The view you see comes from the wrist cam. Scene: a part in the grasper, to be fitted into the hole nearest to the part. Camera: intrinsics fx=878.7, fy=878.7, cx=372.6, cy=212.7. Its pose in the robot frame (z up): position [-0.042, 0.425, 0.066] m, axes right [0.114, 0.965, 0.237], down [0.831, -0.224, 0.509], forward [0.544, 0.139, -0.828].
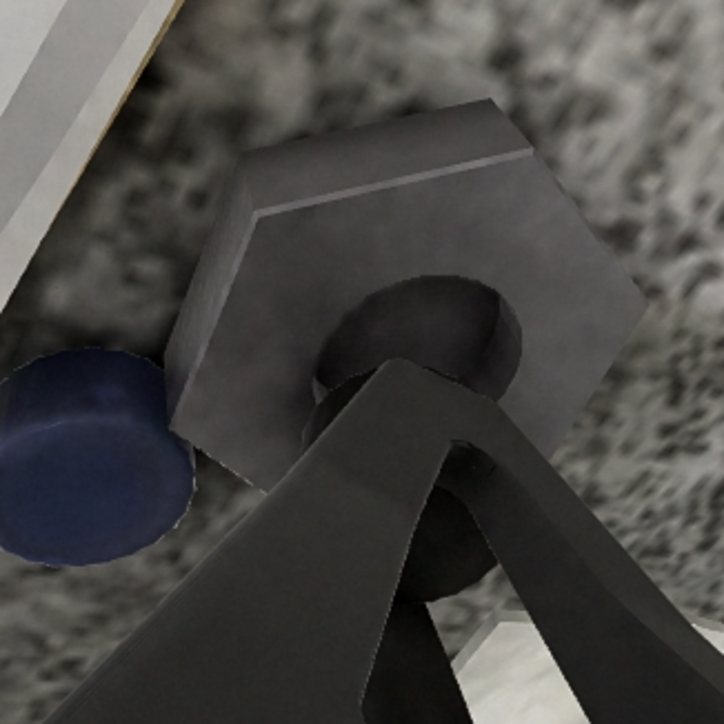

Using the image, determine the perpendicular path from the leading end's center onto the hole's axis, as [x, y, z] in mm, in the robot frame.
[-8.8, 4.2, 0.0]
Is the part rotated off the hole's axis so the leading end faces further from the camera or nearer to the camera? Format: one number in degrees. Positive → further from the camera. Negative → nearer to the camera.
11
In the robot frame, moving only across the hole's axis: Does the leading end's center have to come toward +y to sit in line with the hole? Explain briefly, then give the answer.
Move to the right ≈ 5.7 mm, along [-0.18, 0.98, 0.00]
Move further from the camera ≈ -8.0 mm, along [0.98, 0.18, 0.00]
y: 5.7 × 0.98 + -8.0 × 0.18 = 4.1 mm
Answer: yes
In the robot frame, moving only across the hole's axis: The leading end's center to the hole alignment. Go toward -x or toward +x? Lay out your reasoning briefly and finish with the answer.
Move to the right ≈ 5.7 mm, along [-0.18, 0.98, 0.00]
Move further from the camera ≈ -8.0 mm, along [0.98, 0.18, 0.00]
x: 5.7 × -0.18 + -8.0 × 0.98 = -8.9 mm
Answer: -x
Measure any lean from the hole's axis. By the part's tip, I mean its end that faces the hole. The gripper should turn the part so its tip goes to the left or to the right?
So the tip goes to the left.
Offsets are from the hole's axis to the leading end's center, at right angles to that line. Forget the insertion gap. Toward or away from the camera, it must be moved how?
Toward the camera
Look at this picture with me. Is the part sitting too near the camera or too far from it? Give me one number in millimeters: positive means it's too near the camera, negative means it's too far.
-8.0 mm
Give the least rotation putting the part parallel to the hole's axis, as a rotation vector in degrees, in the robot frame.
[-13, 9, 0]
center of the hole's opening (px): (420,367)
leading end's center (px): (401,447)
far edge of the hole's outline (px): (446,438)
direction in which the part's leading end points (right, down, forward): [0.00, -0.41, 0.91]
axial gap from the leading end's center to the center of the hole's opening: 3.6 mm
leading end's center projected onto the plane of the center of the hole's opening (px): (394,427)
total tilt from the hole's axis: 16 deg
